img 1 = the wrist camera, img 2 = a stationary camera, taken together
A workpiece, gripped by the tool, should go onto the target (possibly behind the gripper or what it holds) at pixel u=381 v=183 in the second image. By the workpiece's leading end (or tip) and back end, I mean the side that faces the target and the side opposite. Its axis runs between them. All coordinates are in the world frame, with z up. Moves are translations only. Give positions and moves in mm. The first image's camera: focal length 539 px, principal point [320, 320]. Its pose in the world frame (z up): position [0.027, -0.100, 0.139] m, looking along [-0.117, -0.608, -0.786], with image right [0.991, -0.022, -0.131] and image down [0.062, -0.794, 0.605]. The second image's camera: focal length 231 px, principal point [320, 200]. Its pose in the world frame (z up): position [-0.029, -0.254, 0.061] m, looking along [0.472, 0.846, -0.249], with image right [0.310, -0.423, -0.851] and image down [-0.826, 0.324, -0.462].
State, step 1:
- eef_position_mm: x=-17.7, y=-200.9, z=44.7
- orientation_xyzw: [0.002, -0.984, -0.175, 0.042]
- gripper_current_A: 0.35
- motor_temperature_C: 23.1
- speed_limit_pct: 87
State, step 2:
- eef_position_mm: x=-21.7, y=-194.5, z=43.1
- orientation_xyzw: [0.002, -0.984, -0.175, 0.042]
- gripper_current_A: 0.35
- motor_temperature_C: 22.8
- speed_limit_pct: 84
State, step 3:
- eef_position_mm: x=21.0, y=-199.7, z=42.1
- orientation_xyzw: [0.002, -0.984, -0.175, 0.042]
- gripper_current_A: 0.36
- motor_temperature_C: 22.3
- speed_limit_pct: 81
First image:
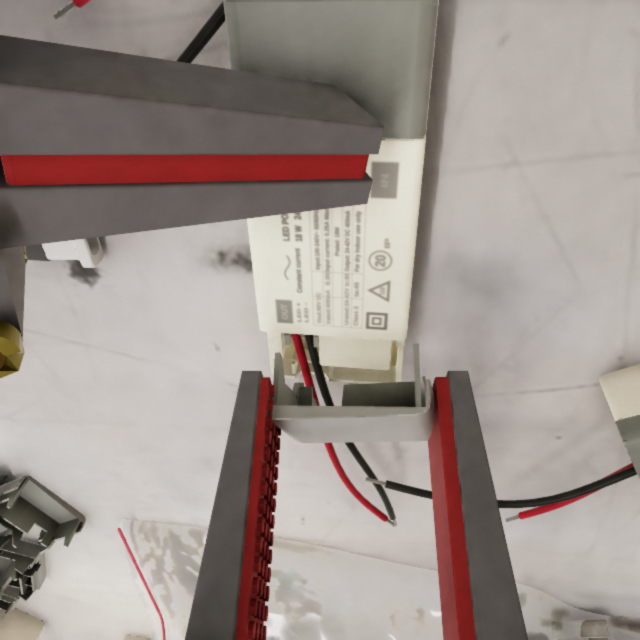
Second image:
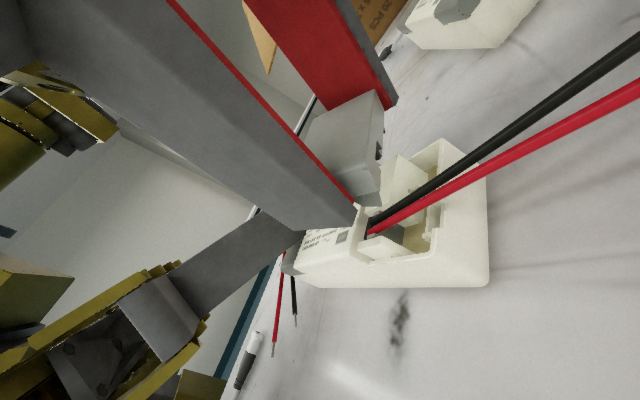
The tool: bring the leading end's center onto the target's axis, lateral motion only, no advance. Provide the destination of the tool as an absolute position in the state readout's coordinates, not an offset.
x=20.6, y=-203.1, z=42.1
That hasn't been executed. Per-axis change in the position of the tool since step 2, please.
x=42.7, y=-5.2, z=-1.0
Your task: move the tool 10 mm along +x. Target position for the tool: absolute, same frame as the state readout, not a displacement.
x=31.0, y=-199.7, z=42.1
